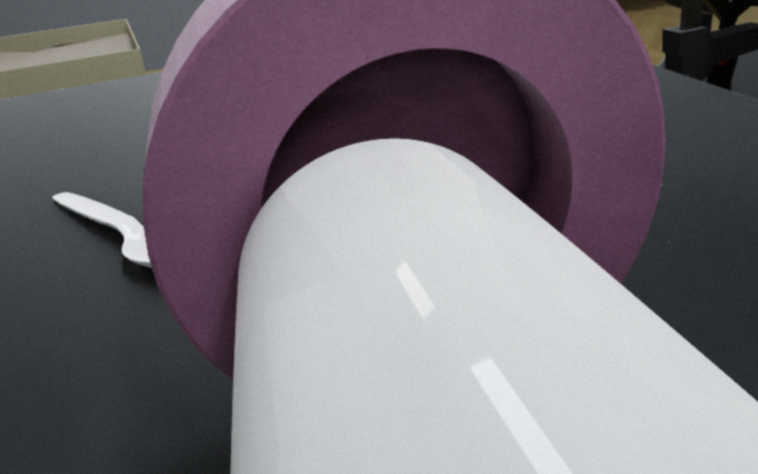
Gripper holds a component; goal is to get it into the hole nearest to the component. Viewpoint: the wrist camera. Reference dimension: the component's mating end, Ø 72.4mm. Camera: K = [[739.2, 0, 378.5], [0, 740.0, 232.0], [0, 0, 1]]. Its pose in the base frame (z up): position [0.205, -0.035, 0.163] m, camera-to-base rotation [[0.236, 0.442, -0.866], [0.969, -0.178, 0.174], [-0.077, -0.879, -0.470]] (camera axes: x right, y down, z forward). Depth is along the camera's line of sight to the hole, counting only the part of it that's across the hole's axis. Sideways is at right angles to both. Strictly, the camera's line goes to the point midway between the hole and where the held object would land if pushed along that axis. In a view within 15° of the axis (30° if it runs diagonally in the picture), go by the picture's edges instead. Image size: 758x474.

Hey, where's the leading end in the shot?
[380, 270]
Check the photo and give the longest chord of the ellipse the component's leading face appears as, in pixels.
280 px
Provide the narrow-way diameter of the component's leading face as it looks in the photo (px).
238 px
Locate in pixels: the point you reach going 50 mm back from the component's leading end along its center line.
[441, 404]
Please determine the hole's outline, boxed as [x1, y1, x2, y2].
[261, 49, 572, 346]
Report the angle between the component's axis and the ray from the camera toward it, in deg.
33 deg
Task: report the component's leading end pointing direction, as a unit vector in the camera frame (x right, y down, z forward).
[-0.22, -0.45, 0.86]
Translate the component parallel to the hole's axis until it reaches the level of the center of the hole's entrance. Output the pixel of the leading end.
[379, 266]
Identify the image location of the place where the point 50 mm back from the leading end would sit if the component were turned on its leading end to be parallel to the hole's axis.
[445, 401]
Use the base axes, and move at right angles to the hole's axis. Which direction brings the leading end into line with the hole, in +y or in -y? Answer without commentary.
+y
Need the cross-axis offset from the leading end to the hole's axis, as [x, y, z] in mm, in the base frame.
[0.0, 12.0, 12.9]
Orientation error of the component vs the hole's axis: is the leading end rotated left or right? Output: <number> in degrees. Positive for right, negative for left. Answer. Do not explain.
1
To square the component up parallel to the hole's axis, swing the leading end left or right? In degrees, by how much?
left, 1 deg
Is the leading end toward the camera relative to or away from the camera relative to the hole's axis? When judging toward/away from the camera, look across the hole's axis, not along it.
away
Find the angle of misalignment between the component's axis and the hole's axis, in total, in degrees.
1 deg
